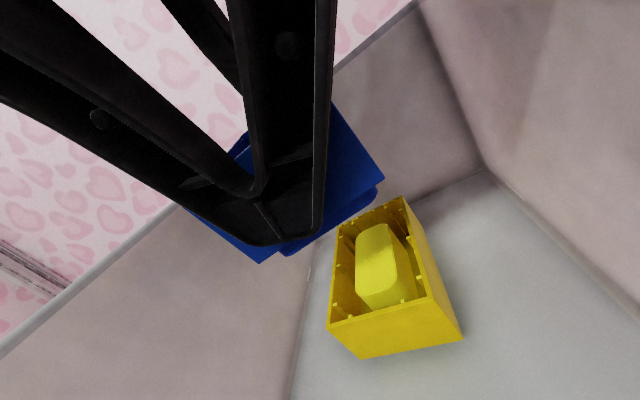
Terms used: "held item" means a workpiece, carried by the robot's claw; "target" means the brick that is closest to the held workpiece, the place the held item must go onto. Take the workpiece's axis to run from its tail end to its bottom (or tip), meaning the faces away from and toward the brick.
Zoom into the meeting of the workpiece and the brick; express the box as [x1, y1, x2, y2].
[150, 30, 520, 400]
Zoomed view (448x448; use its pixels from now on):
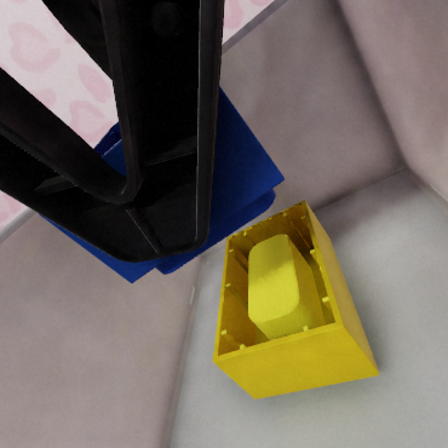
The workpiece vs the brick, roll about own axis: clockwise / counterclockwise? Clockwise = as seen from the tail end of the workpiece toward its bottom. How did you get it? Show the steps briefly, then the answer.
Across its bottom, its midline runs from [166, 220] to [254, 156]
Matched to the brick, that would run from [168, 214] to [255, 161]
So it's rolled about 10° counterclockwise
Answer: counterclockwise
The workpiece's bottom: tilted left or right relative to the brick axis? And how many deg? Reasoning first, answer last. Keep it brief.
Bottom at [208, 190]
10 mm back along its center line: [181, 159]
If it were straight, that would be at [182, 157]
The difference has a component of 2.2 px left
At about 4.4 px/mm, that's 2.2 / 4.4 = 0.5 mm
Its tail end leans asin(0.5 / 10) = 3° that way, so its bottom points right
Answer: right, 3°
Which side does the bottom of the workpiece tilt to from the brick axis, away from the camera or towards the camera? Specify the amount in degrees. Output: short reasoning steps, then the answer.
Bottom at [208, 190]
10 mm back along its center line: [181, 159]
If it were straight, that would be at [182, 157]
The difference has a component of 0.6 px towards the camera
At about 0.85 px/mm, that's 0.6 / 0.85 = 0.7 mm
Its tail end leans asin(0.7 / 10) = 4° that way, so its bottom points away from the camera
Answer: away, 4°
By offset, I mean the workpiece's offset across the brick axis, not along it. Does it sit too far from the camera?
No.
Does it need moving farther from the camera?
Yes.
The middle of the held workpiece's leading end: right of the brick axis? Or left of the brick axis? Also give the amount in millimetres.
right, 0.9 mm
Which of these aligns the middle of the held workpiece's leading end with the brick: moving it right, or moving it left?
left
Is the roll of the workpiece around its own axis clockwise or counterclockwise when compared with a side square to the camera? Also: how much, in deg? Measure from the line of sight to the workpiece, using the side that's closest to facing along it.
clockwise, 14°
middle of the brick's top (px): [266, 267]
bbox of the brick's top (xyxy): [211, 198, 345, 363]
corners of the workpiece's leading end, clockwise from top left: [170, 183], [238, 131], [281, 202], [160, 281]
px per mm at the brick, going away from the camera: 2.2
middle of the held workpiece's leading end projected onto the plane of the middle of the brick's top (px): [271, 269]
